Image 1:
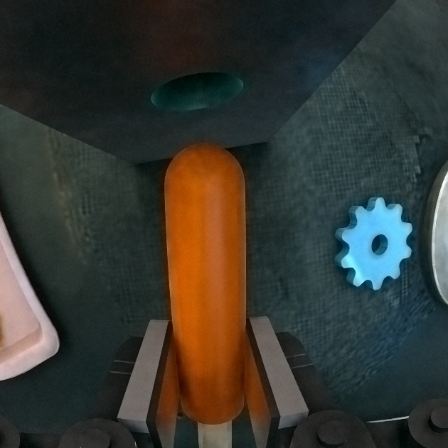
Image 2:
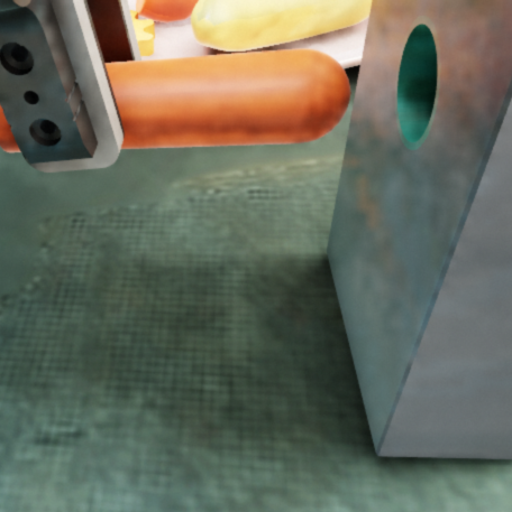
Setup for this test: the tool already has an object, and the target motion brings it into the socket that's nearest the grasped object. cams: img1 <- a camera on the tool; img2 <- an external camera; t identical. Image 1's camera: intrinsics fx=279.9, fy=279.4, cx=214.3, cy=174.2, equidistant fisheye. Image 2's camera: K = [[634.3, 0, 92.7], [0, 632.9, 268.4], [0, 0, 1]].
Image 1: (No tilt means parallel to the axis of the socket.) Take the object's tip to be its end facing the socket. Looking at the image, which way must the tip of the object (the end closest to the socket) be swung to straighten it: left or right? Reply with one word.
left
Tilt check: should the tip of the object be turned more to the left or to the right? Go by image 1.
left
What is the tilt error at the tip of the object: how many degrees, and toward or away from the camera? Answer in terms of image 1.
4° toward the camera
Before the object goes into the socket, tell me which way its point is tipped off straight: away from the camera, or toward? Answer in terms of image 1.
Toward
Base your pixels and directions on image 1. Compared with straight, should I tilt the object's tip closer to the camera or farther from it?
Farther from the camera.
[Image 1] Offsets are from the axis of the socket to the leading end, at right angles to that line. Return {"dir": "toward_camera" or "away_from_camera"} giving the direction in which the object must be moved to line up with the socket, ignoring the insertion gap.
{"dir": "toward_camera"}
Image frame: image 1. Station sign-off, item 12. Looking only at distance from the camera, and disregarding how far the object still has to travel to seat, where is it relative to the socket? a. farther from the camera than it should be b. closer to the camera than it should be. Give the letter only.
a
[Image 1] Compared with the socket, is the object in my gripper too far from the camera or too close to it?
It's too far from the camera.
